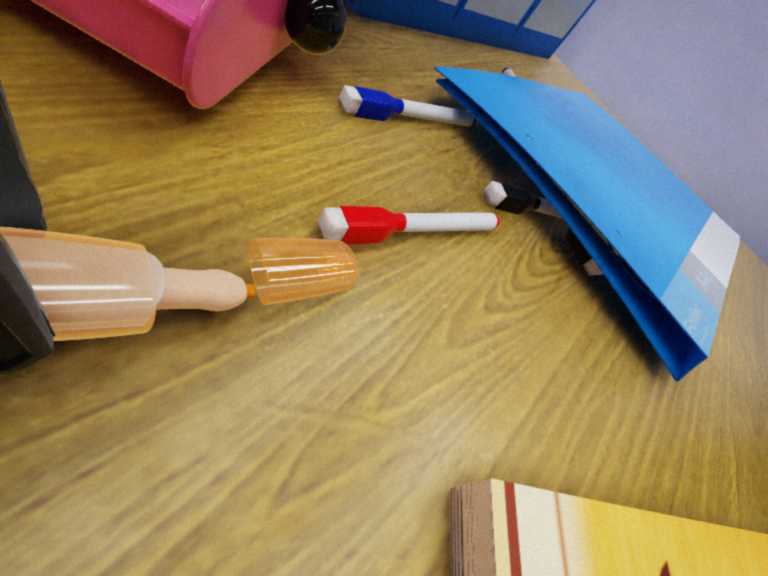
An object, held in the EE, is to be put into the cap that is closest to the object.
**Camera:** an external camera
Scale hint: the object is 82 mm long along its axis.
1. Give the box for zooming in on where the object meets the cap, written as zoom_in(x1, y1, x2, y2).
zoom_in(120, 220, 340, 440)
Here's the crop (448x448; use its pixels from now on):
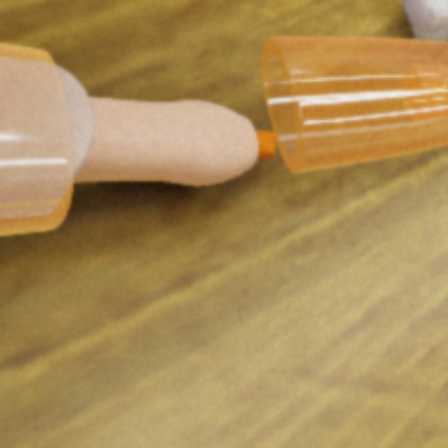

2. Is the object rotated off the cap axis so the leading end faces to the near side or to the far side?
far side

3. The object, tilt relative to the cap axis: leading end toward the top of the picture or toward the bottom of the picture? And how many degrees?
down, 7 deg

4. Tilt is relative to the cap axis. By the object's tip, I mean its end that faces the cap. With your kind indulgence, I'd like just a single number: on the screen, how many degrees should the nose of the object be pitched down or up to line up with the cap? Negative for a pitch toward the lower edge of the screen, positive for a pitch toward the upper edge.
+7°

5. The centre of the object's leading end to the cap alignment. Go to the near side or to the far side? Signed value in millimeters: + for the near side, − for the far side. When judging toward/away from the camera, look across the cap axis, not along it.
-5.3

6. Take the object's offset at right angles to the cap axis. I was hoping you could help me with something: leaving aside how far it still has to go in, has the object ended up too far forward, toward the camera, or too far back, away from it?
forward

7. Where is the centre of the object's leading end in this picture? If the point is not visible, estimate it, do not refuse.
(277, 145)

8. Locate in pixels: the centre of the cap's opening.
(280, 103)

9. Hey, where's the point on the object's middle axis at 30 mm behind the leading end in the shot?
(76, 139)

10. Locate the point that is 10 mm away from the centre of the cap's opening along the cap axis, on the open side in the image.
(219, 108)

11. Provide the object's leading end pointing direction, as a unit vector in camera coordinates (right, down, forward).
[0.66, 0.03, 0.75]

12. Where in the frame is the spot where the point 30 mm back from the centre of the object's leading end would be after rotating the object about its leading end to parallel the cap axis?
(65, 168)

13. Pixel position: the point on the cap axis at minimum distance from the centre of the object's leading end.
(263, 105)
